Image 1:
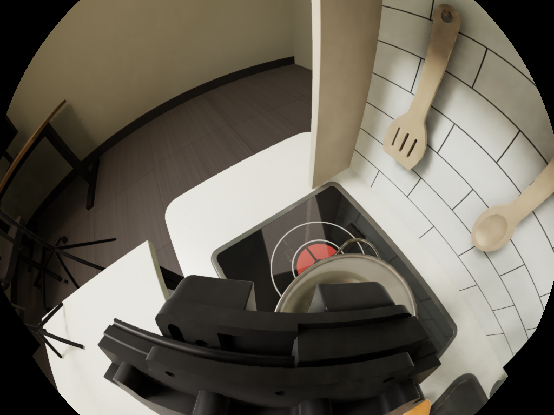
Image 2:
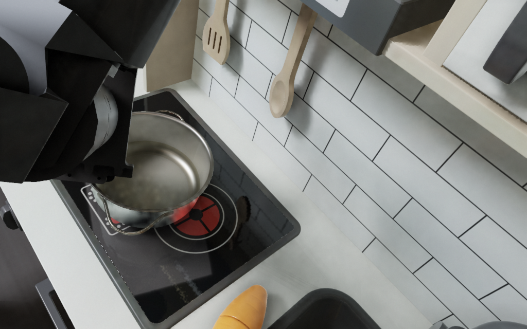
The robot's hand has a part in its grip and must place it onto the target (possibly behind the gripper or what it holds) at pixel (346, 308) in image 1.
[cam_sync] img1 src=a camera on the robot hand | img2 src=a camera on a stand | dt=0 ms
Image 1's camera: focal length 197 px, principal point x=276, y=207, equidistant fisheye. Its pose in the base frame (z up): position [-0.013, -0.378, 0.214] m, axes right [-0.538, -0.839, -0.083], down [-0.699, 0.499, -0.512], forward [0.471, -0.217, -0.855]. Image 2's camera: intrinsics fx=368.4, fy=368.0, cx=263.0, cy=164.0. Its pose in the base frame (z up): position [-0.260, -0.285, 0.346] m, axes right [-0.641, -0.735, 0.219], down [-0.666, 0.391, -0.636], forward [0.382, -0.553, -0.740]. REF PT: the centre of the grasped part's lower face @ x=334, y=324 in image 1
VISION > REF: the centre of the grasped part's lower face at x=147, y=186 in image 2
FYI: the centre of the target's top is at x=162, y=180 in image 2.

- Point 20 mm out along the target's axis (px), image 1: x=351, y=307
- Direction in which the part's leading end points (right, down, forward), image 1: [0.00, 0.47, 0.88]
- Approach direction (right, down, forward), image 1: [0.08, 0.51, 0.85]
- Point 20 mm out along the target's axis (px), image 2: x=163, y=169
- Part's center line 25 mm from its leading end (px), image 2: x=149, y=173
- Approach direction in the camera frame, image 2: [-0.22, 0.64, 0.74]
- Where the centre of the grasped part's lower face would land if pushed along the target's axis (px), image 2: x=148, y=191
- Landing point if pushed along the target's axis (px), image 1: x=332, y=324
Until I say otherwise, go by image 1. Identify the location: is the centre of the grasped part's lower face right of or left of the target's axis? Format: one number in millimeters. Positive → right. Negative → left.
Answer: -15.3
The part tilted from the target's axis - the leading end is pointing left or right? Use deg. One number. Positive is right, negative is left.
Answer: -5
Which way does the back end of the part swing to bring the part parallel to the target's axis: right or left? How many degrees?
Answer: 5° left
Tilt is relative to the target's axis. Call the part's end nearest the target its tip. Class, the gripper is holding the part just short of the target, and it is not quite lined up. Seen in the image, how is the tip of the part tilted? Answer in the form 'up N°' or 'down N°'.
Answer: up 3°
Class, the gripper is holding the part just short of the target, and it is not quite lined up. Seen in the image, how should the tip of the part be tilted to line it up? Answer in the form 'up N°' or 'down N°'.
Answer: down 3°
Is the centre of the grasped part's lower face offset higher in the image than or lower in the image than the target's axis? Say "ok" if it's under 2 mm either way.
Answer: Lower
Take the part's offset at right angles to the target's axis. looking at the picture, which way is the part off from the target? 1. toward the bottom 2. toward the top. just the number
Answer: 1
